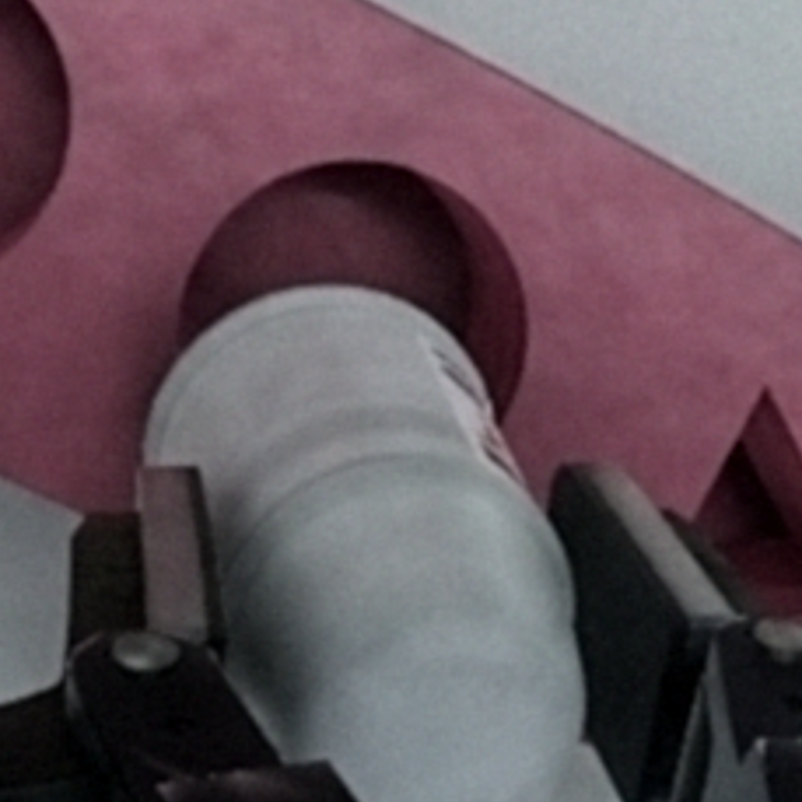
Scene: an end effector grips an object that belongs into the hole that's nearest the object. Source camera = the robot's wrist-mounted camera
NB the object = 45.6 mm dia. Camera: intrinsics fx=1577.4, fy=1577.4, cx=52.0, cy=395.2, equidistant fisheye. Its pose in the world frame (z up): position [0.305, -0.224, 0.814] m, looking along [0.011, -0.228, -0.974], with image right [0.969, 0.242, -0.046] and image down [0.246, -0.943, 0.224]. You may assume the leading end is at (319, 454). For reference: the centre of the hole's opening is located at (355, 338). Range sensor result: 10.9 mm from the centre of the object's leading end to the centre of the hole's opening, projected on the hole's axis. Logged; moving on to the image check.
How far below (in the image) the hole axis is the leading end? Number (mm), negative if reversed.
13

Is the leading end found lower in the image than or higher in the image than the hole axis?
Lower

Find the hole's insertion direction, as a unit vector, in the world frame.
[0.00, 0.00, -1.00]

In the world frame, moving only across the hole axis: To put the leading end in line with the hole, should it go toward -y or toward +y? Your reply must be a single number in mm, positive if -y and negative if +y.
-14

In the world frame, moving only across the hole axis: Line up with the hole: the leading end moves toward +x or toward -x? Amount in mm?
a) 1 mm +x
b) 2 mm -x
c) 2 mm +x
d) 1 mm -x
c

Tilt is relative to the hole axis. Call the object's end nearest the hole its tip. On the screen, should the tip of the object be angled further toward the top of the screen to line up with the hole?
No

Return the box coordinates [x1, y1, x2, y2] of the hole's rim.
[177, 160, 527, 509]

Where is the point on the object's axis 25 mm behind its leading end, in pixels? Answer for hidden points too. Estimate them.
(352, 534)

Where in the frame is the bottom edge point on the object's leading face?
(308, 612)

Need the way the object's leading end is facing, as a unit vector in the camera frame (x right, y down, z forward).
[0.01, -0.33, 0.94]

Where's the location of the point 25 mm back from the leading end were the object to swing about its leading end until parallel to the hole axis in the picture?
(345, 511)

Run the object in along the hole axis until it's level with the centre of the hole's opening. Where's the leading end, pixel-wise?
(310, 433)
